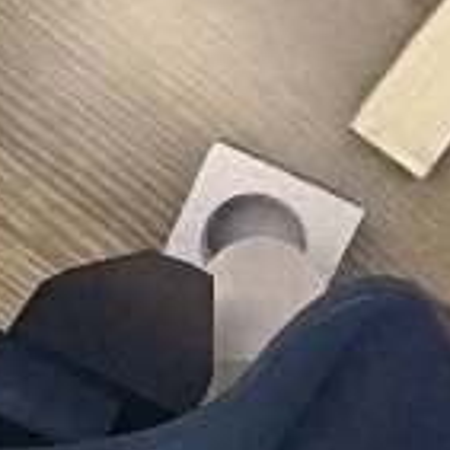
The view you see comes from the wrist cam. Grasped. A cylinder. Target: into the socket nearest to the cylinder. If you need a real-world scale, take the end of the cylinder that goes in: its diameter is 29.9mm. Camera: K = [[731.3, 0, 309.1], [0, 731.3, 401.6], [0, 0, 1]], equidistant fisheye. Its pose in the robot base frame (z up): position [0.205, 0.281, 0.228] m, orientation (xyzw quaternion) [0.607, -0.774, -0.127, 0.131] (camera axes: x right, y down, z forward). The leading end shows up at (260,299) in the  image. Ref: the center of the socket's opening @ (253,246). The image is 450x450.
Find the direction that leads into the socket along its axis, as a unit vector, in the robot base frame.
[0.00, 0.00, -1.00]
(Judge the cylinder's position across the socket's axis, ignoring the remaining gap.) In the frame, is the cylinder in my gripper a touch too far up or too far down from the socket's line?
down
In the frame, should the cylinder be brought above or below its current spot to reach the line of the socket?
Above
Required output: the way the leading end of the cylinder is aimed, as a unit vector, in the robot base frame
[0.01, 0.02, -1.00]
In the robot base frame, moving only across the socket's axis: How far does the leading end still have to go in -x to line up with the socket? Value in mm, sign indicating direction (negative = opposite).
-7
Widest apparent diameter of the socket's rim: 107 px
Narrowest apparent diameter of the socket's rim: 104 px
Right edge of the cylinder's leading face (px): (324,298)
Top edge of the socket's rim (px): (252,192)
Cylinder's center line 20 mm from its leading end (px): (261,321)
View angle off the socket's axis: 9°
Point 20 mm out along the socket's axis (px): (251,257)
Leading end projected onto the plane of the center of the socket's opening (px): (263,268)
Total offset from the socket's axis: 7 mm
